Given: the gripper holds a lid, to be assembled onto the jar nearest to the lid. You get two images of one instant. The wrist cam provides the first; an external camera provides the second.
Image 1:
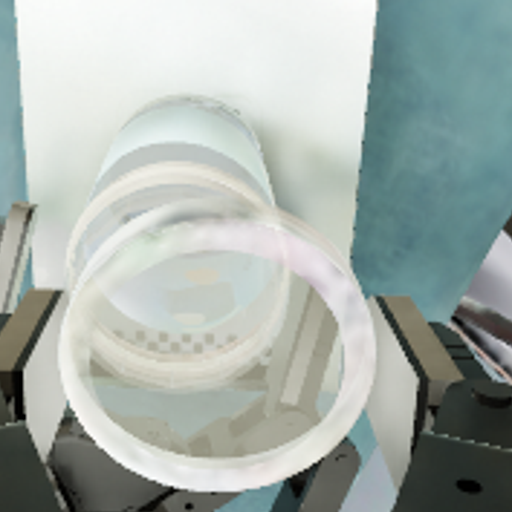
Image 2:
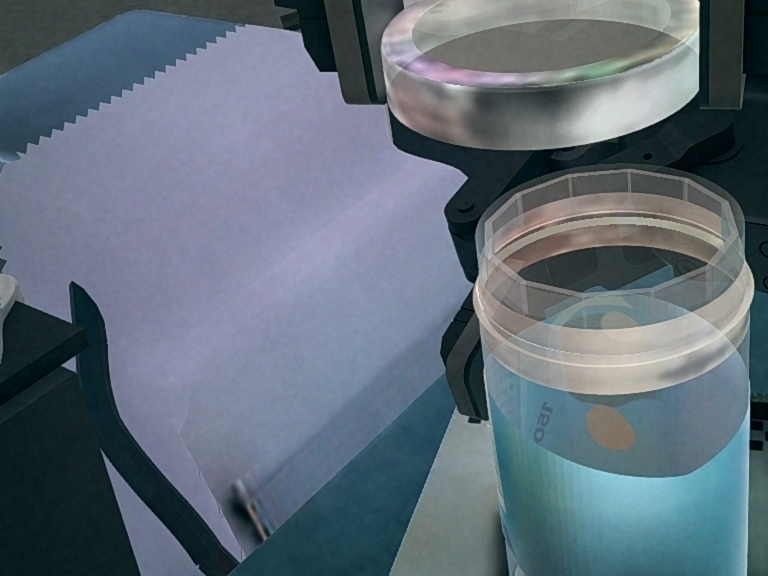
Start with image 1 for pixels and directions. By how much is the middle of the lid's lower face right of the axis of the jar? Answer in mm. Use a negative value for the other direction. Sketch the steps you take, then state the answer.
Leading end at [216, 337], jar at [175, 294]
Gap along the axis ≈ 35.7 mm
Pushed straight on, it lands at [213, 261]
Its miss has a component of 37.2 px right
Scale that way ≈ 4.37 px/mm
Offset = 37.2 / 4.37 = 8.5 mm
Answer: 8.5

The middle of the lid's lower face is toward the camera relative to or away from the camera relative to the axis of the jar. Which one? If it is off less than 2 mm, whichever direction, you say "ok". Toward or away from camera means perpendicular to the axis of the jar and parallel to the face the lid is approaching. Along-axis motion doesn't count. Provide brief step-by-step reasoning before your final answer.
Image 1: leading end at [216, 337], jar at [175, 294]
Image 2: leading end at [543, 78], jar at [607, 229]
Let g be the gap along the axis, d the offset away from image 1's camera, and s the offset to the right in image 1
s ≈ 8.5 mm
In image 1 it looks 7.4 mm out along the axis: 0.44 g + 0.9 d - 0.05 s = 7.4
In image 2 it looks 27.3 mm out along the axis: 0.86 g + 0.5 d + 0.09 s = 27.3
Solving: g = 36.0 mm, d = -8.9 mm
Answer: toward
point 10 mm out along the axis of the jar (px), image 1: [174, 314]
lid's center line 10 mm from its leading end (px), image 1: [217, 364]
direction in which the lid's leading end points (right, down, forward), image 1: [0.02, -0.39, 0.92]
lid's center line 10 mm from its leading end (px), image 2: [539, 25]
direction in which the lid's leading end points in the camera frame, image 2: [0.13, 0.84, 0.53]
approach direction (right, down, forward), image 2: [0.14, 0.84, 0.52]
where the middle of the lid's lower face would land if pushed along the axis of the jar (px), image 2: [556, 251]
